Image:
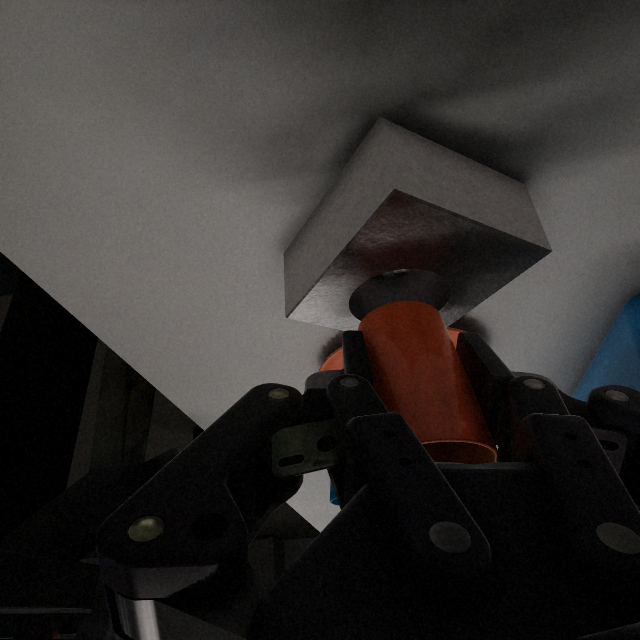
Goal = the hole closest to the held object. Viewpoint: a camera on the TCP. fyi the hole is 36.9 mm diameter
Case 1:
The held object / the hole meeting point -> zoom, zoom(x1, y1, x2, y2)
zoom(250, 210, 550, 510)
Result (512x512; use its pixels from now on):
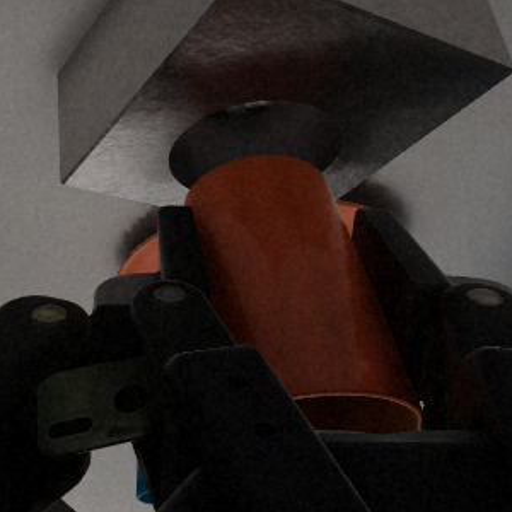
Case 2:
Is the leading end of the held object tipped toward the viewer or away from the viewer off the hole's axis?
away
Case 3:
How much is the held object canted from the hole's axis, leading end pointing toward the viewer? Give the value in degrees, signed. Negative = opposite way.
-6
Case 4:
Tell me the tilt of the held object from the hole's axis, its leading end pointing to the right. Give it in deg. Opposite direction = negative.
-1
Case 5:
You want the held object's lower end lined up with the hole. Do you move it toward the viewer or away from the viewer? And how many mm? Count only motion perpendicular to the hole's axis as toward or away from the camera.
3.2 mm toward
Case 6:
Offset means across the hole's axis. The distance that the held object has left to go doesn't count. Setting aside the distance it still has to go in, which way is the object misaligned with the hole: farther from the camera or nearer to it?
Farther
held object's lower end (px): (254, 198)
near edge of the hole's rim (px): (246, 103)
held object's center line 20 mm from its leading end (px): (271, 280)
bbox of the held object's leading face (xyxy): [182, 152, 326, 239]
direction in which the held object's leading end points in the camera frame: [-0.06, -0.79, 0.61]
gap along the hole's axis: 9.0 mm
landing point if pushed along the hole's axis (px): (248, 163)
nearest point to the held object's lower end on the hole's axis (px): (261, 190)
